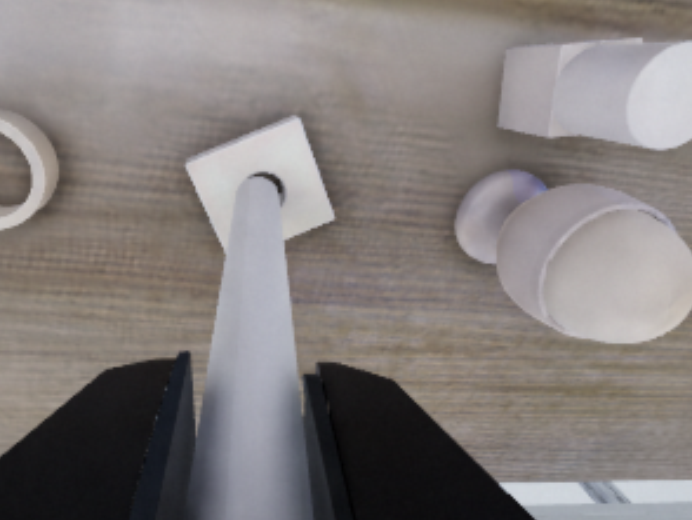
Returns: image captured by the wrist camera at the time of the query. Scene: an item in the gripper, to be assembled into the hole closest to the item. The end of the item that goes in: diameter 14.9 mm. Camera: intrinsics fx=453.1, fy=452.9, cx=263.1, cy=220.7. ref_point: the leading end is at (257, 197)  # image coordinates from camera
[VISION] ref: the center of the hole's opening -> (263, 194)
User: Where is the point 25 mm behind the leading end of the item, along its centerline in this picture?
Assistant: (255, 226)

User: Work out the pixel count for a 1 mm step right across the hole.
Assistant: 2.6

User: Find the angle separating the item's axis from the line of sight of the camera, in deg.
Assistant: 20

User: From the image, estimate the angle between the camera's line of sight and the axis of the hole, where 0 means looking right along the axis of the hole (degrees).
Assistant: 17

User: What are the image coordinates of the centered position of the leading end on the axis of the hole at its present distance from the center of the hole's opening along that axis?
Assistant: (268, 208)

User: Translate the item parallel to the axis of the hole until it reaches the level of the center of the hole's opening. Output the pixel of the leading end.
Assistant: (253, 184)

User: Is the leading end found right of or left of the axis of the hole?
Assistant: left

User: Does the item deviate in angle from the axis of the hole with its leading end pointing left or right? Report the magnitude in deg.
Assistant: 7° right

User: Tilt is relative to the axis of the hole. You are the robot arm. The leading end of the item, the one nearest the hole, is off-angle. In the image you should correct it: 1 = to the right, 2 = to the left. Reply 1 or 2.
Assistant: 2

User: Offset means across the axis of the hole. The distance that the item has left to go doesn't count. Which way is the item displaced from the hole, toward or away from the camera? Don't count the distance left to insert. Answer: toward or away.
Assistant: toward

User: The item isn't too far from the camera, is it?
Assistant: No, it isn't.

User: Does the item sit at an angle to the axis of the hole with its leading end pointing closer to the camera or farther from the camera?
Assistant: closer

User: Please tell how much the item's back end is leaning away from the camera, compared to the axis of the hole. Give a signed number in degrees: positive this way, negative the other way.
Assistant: 2
